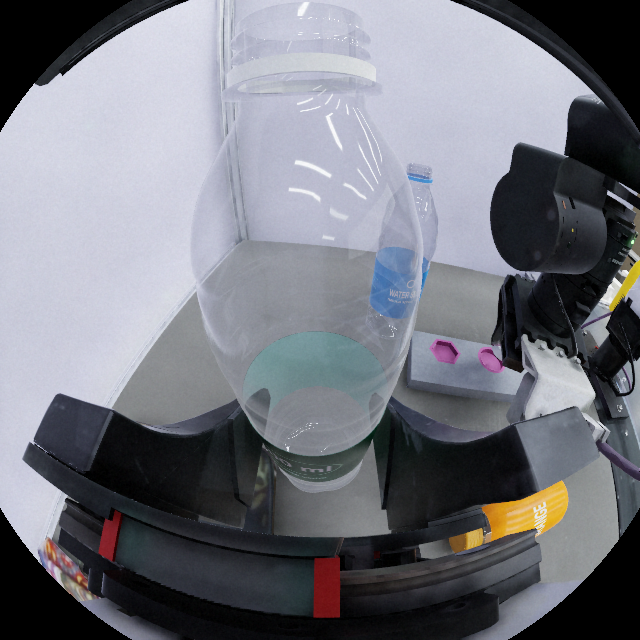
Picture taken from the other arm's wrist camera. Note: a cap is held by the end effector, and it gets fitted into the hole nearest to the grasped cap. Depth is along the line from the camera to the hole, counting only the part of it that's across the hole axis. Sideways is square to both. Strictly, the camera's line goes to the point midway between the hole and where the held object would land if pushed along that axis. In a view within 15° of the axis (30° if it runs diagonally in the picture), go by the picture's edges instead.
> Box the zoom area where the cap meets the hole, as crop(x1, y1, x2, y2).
crop(440, 320, 540, 420)
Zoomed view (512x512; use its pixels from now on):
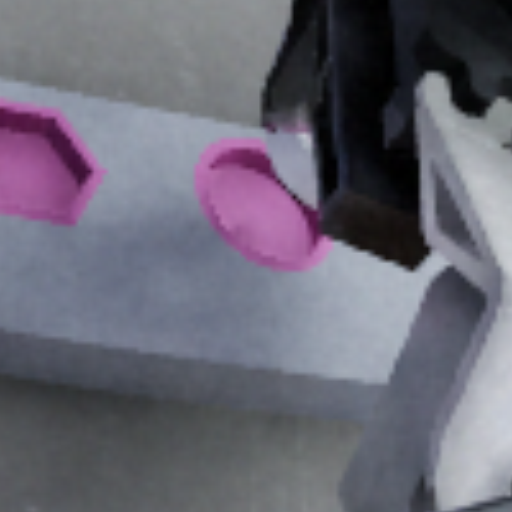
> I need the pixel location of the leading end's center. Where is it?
(321, 158)
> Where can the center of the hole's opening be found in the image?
(266, 202)
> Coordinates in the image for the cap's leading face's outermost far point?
(345, 123)
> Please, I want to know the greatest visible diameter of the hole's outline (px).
135 px
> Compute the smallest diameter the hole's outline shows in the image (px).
89 px
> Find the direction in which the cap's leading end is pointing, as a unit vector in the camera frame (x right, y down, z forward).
[0.04, 0.68, 0.73]
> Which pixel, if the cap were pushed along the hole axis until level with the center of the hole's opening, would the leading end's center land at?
(268, 231)
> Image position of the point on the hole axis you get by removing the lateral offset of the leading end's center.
(316, 128)
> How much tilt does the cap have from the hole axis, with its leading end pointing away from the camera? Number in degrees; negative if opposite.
5
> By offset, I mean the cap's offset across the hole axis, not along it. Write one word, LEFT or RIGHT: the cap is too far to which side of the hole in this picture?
RIGHT
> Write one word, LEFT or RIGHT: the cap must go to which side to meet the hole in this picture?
LEFT
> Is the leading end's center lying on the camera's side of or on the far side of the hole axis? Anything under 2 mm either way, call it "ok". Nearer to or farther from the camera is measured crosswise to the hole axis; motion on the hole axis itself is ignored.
camera's side
